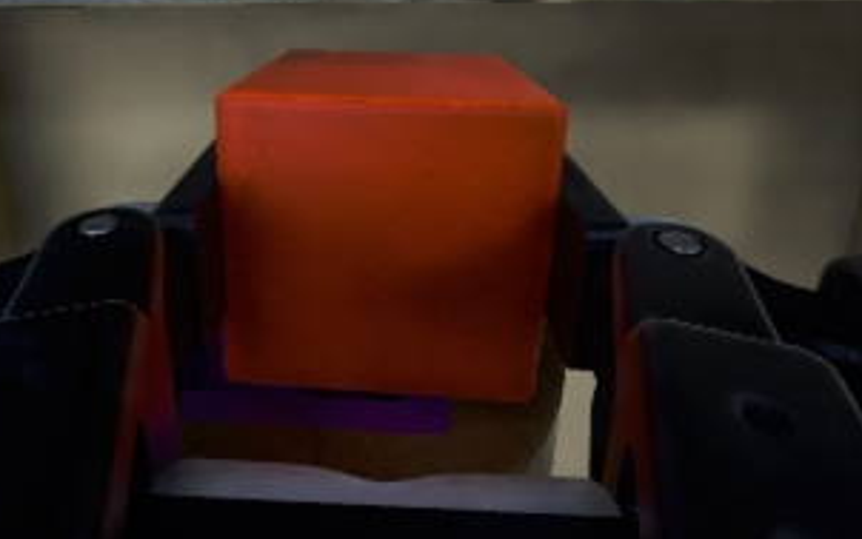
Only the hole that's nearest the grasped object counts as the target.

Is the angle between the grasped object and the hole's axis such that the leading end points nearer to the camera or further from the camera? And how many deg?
nearer, 1 deg
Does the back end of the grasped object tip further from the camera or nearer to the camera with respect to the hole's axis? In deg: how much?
further, 1 deg
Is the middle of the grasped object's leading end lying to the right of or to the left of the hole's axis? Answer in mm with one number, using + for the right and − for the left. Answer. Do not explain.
21.4
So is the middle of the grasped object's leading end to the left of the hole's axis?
no
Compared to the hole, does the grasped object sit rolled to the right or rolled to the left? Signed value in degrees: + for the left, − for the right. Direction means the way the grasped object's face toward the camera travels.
1
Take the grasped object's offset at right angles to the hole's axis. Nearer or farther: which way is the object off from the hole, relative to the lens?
Nearer
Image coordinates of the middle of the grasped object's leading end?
(382, 305)
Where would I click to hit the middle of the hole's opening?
(282, 298)
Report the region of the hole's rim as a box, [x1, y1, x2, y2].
[91, 234, 412, 402]
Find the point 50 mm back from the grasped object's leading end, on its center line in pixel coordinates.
(391, 71)
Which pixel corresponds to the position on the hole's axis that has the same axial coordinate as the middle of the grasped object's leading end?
(282, 293)
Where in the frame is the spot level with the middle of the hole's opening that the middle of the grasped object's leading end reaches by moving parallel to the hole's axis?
(381, 310)
